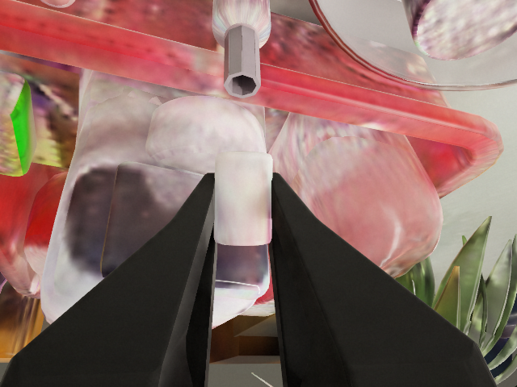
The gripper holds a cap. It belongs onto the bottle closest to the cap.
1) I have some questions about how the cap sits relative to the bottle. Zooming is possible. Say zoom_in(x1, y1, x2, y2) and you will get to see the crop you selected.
zoom_in(130, 40, 400, 310)
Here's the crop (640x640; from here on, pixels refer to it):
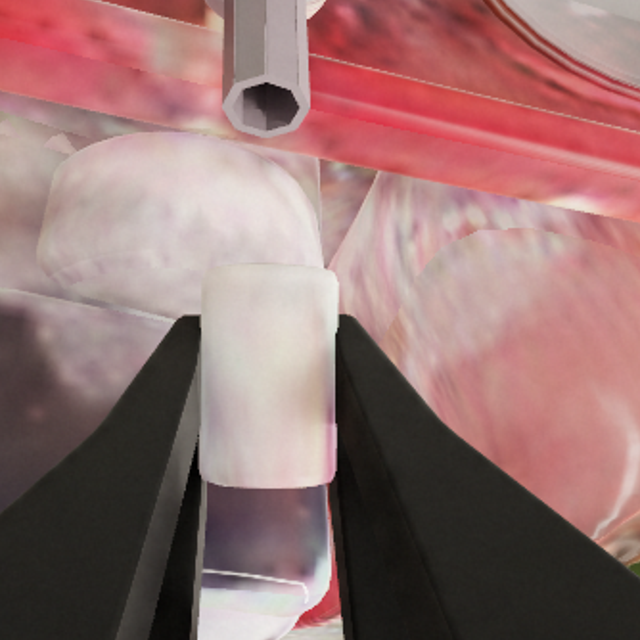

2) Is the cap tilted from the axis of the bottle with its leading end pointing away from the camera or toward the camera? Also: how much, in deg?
Toward, 27°

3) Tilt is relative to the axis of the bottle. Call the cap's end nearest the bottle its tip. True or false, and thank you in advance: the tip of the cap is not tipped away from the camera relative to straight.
True

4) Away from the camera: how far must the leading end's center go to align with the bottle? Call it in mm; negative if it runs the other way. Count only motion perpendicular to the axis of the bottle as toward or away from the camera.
5.1

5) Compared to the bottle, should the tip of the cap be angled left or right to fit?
Left.

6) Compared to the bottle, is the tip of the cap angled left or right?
Right.

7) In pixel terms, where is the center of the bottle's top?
(266, 107)

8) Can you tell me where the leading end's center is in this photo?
(270, 271)

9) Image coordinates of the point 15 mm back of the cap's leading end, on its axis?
(268, 392)

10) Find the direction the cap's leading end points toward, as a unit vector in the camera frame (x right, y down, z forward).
[0.01, -1.00, 0.03]

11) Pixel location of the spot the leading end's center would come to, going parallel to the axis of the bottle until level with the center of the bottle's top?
(267, 81)

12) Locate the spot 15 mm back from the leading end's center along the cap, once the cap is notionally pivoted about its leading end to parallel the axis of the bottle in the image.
(271, 379)
